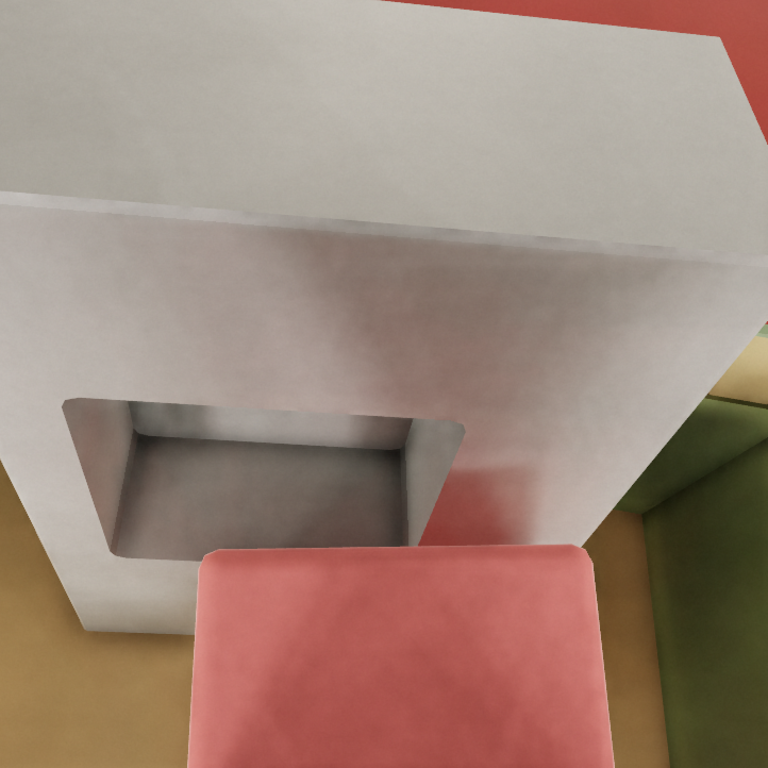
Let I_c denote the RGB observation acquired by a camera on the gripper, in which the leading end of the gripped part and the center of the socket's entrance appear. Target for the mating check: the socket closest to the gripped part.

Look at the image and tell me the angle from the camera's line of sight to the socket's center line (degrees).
64 degrees

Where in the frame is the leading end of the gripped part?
(392,565)

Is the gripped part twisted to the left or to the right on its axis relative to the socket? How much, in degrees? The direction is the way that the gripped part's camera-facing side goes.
Left, 8 degrees

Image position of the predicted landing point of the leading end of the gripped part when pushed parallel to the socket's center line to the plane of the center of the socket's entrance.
(391,525)

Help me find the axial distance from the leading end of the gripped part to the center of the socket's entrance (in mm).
8.2 mm

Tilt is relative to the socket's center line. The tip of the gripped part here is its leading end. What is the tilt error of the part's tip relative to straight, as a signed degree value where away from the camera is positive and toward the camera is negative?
-16°

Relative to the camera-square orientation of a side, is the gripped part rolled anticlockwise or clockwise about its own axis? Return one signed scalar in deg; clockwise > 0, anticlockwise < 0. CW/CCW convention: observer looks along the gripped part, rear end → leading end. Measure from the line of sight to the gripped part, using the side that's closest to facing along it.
1

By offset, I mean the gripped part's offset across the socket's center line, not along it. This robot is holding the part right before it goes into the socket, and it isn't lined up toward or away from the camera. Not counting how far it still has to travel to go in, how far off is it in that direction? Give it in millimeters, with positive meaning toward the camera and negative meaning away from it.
-10.3 mm

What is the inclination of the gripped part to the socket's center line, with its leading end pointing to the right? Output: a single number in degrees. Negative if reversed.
-1

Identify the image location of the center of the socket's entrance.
(264,499)
